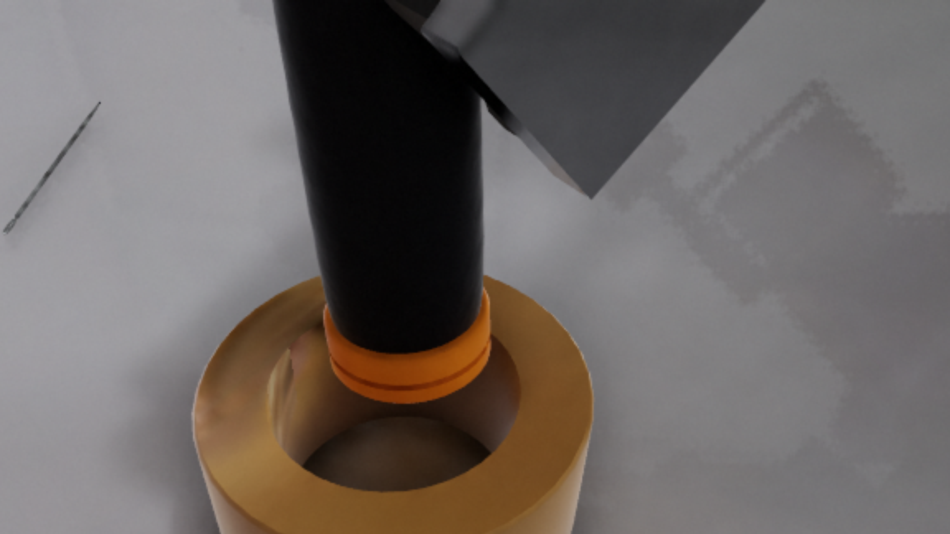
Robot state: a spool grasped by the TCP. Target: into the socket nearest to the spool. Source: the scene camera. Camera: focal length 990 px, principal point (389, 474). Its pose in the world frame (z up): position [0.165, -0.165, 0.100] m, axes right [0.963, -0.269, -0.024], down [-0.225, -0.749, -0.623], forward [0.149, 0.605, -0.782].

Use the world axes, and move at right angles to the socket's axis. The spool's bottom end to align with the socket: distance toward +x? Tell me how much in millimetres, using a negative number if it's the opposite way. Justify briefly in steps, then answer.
Move to the right ≈ -1.8 mm, along [0.96, -0.26, 0.00]
Move further from the camera ≈ -3.4 mm, along [0.26, 0.96, 0.00]
x: -1.8 × 0.96 + -3.4 × 0.26 = -2.6 mm
Final answer: -2.6
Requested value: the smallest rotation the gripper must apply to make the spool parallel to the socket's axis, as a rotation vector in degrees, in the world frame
[5, 3, 0]
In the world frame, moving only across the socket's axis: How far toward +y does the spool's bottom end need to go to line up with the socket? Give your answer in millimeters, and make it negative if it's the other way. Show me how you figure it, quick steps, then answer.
Move to the right ≈ -1.8 mm, along [0.96, -0.26, 0.00]
Move further from the camera ≈ -3.4 mm, along [0.26, 0.96, 0.00]
y: -1.8 × -0.26 + -3.4 × 0.96 = -2.8 mm
Final answer: -2.8
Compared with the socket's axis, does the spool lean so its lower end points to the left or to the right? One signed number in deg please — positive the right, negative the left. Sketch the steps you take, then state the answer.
Lower end at (410, 351)
30 mm back along its center line: (384, 89)
If it were straight, that would be at (407, 100)
The difference has a component of 22.8 px to the left
At about 11.53 px/mm, that's 22.8 / 11.53 = 2.0 mm
Its back end leans asin(2.0 / 30) = 4° that way, so its lower end points to the right
Final answer: 4
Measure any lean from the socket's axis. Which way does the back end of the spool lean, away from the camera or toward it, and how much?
Away from the camera, 4 degrees.
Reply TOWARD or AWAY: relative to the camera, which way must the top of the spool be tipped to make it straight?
TOWARD
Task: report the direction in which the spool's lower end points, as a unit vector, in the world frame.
[0.05, -0.08, -1.00]
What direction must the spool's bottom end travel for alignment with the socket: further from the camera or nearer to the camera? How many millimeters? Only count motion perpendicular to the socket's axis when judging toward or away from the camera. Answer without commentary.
nearer, 3.4 mm
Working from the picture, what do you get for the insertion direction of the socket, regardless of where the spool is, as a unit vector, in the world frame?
[0.00, 0.00, -1.00]
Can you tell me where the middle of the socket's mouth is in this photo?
(394, 391)
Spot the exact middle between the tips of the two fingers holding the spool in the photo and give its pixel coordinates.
(398, 12)
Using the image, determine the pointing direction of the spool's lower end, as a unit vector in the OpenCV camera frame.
[0.09, 0.67, 0.73]
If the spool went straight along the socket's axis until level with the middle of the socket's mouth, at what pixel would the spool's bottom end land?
(410, 368)
